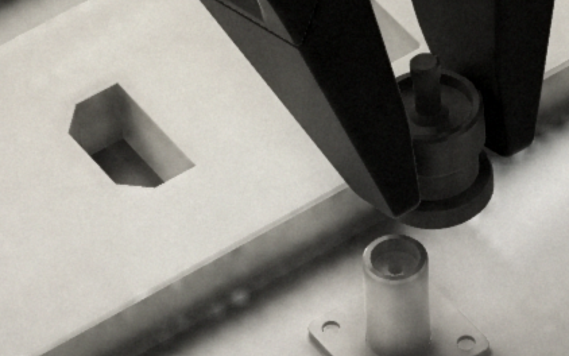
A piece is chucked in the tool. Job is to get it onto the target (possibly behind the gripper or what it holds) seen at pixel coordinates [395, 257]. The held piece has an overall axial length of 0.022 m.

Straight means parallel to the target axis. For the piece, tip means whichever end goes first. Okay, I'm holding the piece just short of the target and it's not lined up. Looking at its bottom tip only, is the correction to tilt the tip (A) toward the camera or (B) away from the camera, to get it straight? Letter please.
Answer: B
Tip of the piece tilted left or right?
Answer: Right
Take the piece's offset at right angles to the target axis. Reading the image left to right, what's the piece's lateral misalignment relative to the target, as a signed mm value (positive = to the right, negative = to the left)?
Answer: +5.4 mm
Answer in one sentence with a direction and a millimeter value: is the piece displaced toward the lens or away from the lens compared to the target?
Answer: It is displaced 8.7 mm away from the lens.
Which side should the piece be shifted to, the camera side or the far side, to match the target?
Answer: The camera side, 8.7 mm.
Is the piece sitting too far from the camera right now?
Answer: Yes
